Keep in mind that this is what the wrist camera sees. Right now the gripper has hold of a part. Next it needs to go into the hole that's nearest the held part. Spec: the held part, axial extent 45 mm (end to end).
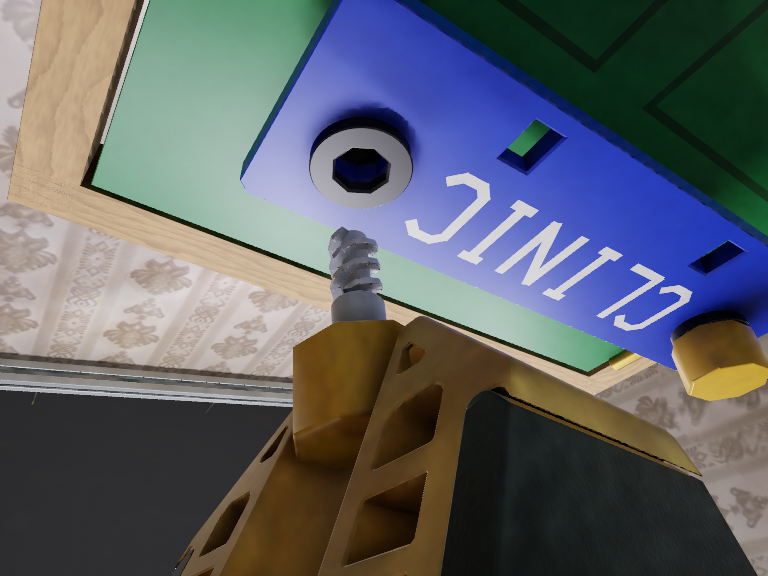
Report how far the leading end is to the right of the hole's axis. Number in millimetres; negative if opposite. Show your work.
Leading end at (352,238), hole at (361,171)
Gap along the axis ≈ 19.6 mm
Pushed straight in, it lands at (352,177)
Its miss has a component of 9.0 px to the left
Scale that way ≈ 4.32 px/mm
Offset = 9.0 / 4.32 = 2.1 mm
Final answer: -2.1

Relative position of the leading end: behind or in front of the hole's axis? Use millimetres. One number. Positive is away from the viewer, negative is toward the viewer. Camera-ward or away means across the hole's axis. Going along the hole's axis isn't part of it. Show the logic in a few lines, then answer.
Leading end at (352,238), hole at (361,171)
Gap along the axis ≈ 19.6 mm
Pushed straight in, it lands at (352,177)
Its miss has a component of 6.3 px away from the viewer
Scale that way ≈ 3.38 px/mm
Offset = 6.3 / 3.38 = 1.9 mm
Final answer: +1.9

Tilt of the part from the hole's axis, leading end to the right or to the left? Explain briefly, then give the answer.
Leading end at (352,238)
30 mm back along its center line: (362,364)
If it were straight, that would be at (352,361)
The difference has a component of 10.0 px to the right
At about 5.63 px/mm, that's 10.0 / 5.63 = 1.8 mm
Its tail end leans asin(1.8 / 30) = 3° that way, so its leading end points to the left
Final answer: left

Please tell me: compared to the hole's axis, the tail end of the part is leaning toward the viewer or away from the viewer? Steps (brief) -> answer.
If it were straight, the part would be seen about 46° from end-on
It's seen about 48° from end-on
Its tail end leans 48 - 46 = 2° away from the viewer, so its leading end points toward the viewer
Final answer: away
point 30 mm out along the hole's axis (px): (362,270)
